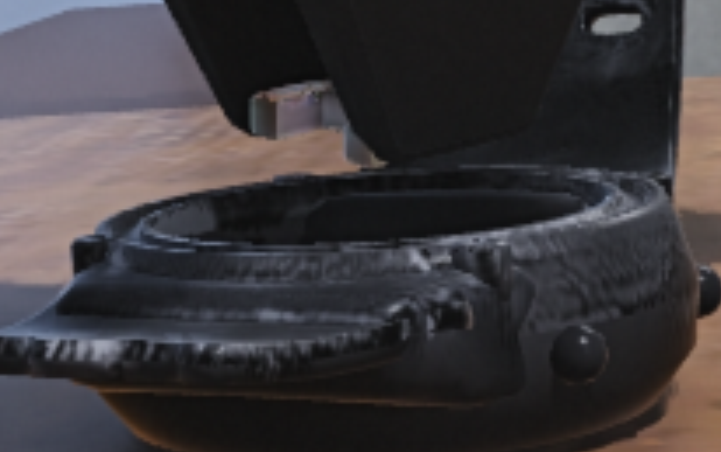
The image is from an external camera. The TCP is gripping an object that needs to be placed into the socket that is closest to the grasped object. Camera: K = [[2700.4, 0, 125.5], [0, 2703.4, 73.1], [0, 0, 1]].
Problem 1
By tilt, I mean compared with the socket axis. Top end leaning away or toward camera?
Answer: toward
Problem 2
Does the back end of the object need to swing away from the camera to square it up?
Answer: Yes
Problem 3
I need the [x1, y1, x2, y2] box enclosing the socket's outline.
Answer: [150, 173, 608, 245]
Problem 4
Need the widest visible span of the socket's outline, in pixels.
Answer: 458
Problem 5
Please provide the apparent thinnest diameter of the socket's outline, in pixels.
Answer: 65
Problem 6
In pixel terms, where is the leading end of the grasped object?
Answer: [362, 139]
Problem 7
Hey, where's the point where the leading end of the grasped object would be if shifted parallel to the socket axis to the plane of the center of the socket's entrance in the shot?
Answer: [366, 204]
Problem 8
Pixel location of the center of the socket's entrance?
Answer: [377, 206]
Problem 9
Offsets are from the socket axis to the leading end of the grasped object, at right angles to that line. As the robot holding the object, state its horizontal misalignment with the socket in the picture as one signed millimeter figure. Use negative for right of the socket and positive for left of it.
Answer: +1 mm
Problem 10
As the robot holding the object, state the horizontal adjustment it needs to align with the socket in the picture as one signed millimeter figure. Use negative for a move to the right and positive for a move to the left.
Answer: -1 mm
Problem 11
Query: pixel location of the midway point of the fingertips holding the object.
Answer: [378, 134]
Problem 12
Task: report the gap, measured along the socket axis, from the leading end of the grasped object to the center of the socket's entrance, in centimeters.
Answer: 0.5
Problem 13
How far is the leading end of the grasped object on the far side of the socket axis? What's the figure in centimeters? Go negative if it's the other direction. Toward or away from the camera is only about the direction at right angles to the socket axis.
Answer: +0.1
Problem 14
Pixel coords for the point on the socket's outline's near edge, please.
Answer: [380, 241]
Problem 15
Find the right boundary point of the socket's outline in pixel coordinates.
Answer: [608, 190]
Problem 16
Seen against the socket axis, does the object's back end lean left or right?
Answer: Right
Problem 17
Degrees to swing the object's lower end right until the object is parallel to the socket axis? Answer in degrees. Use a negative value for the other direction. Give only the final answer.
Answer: +4
